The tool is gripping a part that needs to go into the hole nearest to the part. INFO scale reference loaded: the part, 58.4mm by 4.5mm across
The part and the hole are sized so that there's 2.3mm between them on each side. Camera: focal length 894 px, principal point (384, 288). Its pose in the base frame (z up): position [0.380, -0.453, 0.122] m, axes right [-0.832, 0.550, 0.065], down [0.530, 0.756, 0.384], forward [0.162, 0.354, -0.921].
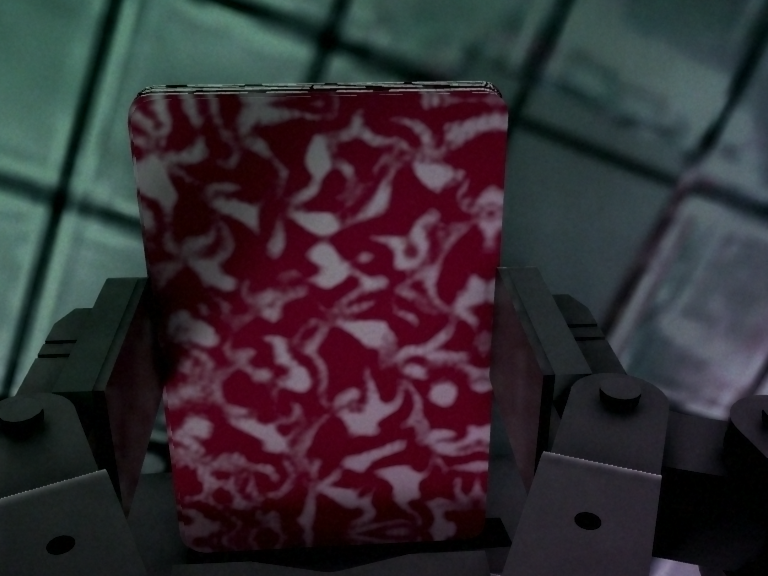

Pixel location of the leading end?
(333, 538)
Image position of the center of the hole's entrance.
(350, 541)
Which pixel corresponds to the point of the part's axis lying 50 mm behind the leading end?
(326, 311)
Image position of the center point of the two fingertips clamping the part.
(326, 328)
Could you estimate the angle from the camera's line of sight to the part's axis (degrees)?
48 deg
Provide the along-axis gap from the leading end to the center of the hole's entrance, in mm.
0.9 mm
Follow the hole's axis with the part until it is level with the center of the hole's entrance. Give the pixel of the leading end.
(333, 542)
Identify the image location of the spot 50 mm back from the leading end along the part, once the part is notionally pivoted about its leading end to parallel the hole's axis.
(325, 304)
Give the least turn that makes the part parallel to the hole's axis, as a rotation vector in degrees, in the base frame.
[3, -2, 0]
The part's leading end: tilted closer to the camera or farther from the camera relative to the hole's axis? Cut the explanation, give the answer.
Farther
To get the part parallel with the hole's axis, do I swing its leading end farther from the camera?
No
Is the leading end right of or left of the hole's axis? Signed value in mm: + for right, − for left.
-3.2
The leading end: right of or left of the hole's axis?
Left
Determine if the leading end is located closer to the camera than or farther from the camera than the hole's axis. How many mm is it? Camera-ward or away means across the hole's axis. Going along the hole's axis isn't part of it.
Closer, 0.2 mm
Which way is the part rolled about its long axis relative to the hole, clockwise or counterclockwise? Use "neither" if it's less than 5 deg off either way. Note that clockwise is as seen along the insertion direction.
neither
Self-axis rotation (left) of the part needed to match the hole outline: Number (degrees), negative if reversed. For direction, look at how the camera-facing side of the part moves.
-1
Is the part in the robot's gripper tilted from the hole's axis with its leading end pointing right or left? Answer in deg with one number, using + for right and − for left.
0
